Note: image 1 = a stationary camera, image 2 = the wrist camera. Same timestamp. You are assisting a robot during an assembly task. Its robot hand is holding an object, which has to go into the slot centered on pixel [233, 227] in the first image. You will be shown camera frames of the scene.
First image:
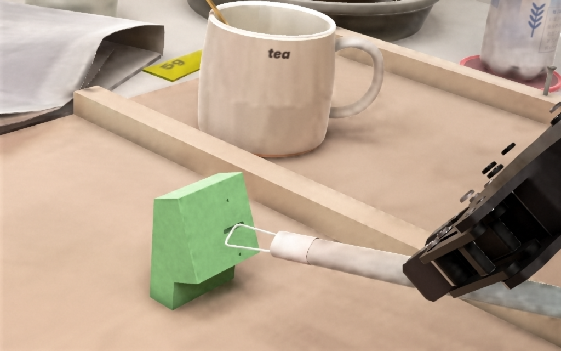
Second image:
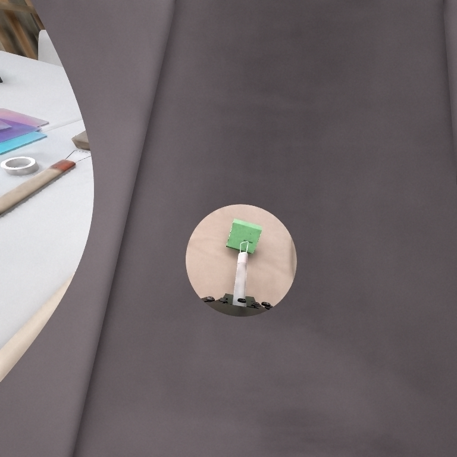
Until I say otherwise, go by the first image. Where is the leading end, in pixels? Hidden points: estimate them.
[229, 233]

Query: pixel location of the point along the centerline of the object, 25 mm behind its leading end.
[272, 242]

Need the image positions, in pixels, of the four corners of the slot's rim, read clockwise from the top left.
[223, 230], [243, 220], [244, 225], [224, 234]

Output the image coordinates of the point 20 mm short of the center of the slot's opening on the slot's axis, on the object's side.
[265, 227]

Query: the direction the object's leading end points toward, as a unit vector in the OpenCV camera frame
[-0.79, -0.12, 0.61]

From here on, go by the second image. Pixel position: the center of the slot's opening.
[248, 241]

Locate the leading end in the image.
[244, 241]

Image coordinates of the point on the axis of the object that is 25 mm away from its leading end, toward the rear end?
[243, 253]

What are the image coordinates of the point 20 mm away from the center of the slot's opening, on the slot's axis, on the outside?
[247, 248]

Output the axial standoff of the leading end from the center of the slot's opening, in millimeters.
1.3

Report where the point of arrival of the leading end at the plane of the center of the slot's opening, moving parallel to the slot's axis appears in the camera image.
[244, 241]

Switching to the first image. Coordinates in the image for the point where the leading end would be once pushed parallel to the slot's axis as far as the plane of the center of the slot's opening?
[227, 233]

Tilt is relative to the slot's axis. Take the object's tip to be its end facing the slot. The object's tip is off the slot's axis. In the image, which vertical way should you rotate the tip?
Down

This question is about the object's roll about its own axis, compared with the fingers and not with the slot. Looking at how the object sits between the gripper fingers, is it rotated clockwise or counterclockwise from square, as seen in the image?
Counterclockwise

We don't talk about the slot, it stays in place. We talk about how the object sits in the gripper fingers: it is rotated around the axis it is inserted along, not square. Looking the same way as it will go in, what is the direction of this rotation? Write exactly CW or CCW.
CCW

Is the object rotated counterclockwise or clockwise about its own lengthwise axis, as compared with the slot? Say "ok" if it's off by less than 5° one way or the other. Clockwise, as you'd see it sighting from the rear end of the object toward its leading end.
counterclockwise

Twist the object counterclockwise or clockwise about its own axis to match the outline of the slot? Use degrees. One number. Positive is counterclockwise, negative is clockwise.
-36

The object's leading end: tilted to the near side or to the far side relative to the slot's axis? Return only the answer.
near side

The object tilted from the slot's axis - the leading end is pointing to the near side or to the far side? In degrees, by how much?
5° to the near side

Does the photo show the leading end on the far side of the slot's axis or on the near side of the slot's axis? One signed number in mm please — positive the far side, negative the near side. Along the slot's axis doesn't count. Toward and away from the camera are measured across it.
-4.2

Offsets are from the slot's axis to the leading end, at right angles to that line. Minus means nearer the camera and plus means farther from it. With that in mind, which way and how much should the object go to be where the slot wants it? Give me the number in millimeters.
+4.2 mm

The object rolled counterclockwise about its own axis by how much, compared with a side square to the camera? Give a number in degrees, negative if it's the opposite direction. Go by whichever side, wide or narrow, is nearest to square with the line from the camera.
-28
